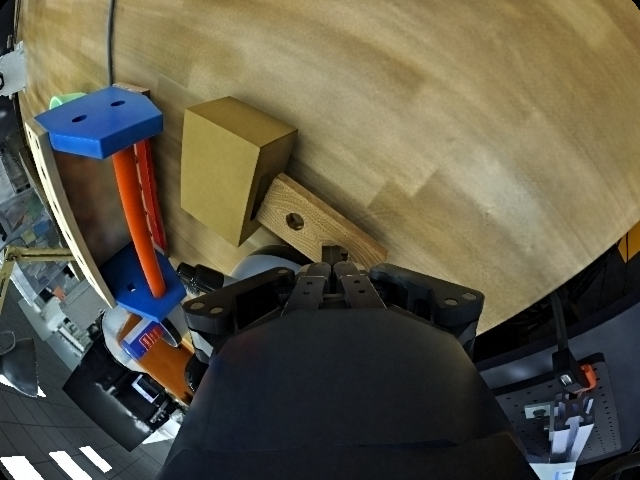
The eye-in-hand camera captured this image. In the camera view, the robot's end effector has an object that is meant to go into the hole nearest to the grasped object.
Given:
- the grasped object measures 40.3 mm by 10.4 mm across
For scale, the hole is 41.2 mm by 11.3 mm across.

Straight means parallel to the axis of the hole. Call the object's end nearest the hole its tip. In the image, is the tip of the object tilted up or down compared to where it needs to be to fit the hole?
up
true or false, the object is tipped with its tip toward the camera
true
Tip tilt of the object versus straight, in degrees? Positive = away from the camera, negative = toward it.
-7°
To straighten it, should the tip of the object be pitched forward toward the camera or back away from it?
The tip should be pitched back away from the camera.
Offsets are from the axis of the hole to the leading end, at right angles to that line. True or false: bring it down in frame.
True
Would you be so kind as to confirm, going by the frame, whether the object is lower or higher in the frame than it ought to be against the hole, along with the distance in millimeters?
Higher, 4.1 mm
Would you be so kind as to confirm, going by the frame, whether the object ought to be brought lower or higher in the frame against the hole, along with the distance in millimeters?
Lower, 4.1 mm
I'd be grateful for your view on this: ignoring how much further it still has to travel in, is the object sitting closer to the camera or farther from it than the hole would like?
farther
